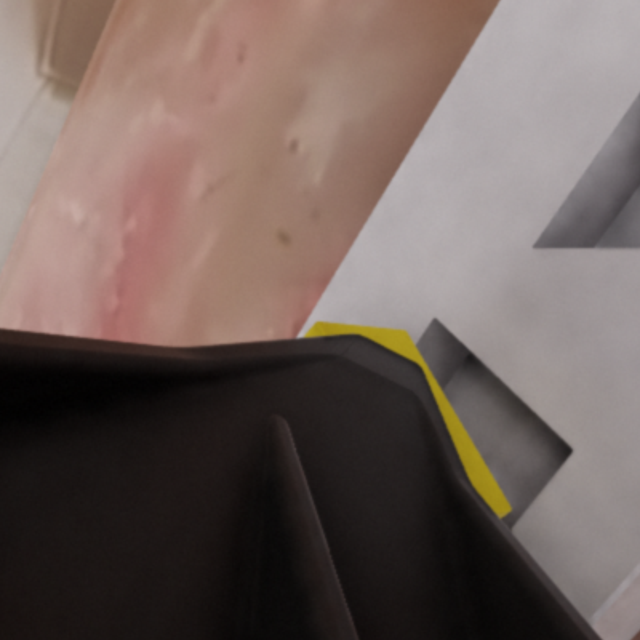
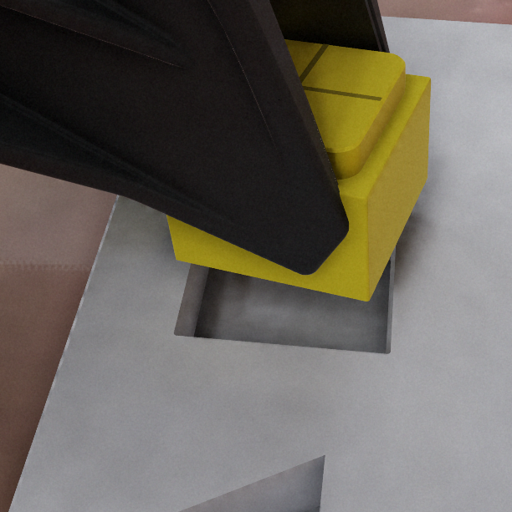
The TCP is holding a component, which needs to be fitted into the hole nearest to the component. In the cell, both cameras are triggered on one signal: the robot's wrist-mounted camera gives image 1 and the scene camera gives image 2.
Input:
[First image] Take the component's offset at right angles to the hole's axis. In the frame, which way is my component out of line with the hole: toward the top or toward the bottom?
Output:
bottom

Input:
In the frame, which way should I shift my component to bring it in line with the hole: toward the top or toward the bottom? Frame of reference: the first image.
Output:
top

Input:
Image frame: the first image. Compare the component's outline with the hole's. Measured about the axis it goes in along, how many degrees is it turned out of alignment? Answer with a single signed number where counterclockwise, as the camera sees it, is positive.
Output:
-15 degrees

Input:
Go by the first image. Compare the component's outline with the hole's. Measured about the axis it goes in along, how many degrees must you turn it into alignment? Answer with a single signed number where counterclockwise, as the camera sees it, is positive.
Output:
+15 degrees

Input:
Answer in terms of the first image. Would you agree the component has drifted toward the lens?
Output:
No

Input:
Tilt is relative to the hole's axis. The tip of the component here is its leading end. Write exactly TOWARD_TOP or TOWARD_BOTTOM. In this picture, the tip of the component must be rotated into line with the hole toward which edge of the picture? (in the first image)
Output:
TOWARD_BOTTOM
